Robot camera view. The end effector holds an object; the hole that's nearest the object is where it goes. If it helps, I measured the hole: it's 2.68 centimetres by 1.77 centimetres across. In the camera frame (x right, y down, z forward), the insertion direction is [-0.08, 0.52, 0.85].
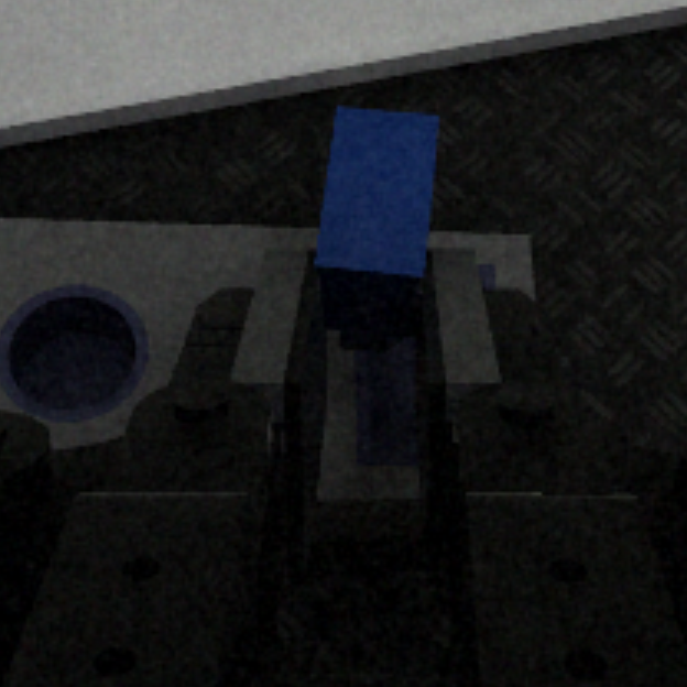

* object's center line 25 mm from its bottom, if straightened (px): [398, 189]

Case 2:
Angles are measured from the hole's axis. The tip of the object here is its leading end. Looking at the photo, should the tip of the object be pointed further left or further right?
It should be pointed further left.

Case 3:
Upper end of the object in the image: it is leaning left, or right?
left
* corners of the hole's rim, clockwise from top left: [365, 276], [483, 280], [495, 449], [369, 446]
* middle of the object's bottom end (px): [377, 292]
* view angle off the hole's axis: 27°

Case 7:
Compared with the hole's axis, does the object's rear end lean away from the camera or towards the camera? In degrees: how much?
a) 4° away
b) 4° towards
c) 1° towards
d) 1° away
b

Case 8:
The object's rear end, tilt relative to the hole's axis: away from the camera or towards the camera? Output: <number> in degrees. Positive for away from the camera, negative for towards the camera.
-4
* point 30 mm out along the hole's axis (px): [459, 256]
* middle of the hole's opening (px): [428, 360]

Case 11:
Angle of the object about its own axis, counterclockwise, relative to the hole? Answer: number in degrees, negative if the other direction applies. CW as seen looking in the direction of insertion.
-7

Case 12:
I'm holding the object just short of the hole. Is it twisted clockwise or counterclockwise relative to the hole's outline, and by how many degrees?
Clockwise, 7 degrees.

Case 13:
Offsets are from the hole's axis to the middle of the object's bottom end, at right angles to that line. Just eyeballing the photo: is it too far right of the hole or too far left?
It's too far left.

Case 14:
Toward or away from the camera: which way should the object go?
Away from the camera

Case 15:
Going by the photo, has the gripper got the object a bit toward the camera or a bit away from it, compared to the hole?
A bit toward the camera, 2 mm.
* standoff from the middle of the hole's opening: 20 mm
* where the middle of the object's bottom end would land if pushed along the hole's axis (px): [363, 358]

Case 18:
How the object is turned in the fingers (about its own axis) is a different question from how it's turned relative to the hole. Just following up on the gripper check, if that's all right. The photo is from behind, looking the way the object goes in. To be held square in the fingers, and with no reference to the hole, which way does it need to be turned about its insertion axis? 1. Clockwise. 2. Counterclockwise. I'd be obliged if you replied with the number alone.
2

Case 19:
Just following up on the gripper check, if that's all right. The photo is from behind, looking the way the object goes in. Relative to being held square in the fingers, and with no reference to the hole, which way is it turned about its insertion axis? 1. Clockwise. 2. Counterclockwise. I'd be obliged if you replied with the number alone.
1
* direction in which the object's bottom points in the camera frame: [0.01, 0.48, 0.88]
